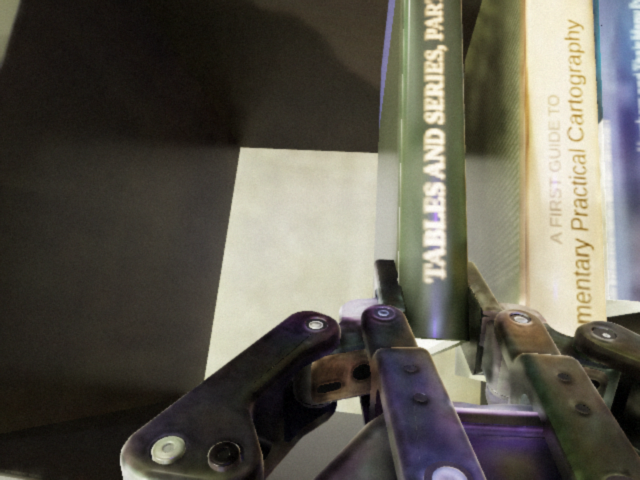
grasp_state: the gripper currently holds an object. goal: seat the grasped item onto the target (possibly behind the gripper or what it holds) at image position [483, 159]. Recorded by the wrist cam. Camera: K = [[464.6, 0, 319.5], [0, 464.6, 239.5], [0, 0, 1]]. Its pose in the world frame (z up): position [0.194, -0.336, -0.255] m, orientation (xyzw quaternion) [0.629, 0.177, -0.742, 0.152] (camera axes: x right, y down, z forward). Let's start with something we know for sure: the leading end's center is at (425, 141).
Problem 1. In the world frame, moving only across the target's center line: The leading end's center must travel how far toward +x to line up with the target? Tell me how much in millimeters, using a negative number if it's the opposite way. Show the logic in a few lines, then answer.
Move toward the bottom of the picture ≈ 8.4 mm, along [0.27, -0.96, 0.00]
Move further from the camera ≈ 16.2 mm, along [-0.96, -0.27, 0.00]
x: 8.4 × 0.27 + 16.2 × -0.96 = -13.3 mm
Answer: -13.3
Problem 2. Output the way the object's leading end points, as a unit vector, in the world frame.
[-0.07, -0.02, -1.00]
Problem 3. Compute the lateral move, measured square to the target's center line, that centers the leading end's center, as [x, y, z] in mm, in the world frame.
[-13.4, -12.4, 0.0]
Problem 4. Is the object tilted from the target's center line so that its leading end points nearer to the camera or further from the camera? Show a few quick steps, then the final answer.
If it were straight, the object would be seen about 87° from end-on
It's seen about 82° from end-on
Its tail end leans 87 - 82 = 5° nearer to the camera, so its leading end points further from the camera
Answer: Further
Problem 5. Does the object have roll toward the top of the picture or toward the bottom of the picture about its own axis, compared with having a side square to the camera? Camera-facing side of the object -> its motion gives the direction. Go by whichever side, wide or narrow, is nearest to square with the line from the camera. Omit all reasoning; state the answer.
Up
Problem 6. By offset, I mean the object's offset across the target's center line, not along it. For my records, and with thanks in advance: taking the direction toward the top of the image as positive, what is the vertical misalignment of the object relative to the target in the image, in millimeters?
+8.4 mm
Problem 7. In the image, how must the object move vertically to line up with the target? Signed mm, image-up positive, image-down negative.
-8.4 mm
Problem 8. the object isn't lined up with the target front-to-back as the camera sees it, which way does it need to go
back, away from the camera
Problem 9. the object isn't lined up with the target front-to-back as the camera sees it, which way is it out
forward, toward the camera
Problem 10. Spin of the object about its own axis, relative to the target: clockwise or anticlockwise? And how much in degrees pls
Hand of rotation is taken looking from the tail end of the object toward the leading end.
Anticlockwise, 4°
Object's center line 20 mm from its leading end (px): (388, 140)
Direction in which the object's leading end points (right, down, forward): [1.00, 0.05, -0.07]
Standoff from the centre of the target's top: 34.4 mm
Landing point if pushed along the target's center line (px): (490, 144)
